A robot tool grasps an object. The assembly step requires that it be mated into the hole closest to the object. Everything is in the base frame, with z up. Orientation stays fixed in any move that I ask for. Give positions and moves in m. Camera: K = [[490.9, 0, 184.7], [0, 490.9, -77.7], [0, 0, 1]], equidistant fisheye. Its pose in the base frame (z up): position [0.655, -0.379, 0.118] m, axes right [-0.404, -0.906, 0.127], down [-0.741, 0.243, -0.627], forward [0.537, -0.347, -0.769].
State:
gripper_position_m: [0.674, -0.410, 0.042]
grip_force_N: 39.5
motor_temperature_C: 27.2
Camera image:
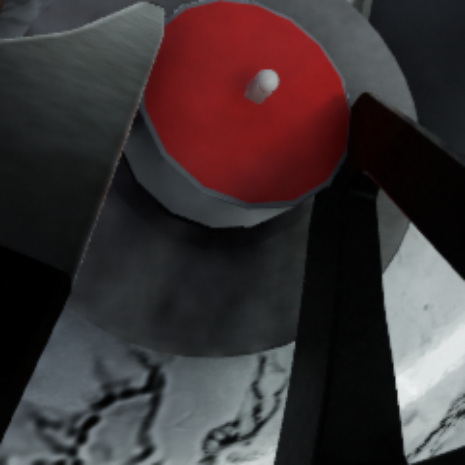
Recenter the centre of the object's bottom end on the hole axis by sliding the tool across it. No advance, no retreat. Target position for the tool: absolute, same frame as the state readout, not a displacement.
[0.674, -0.412, 0.042]
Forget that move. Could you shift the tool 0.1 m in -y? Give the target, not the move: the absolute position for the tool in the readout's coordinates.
[0.674, -0.510, 0.042]
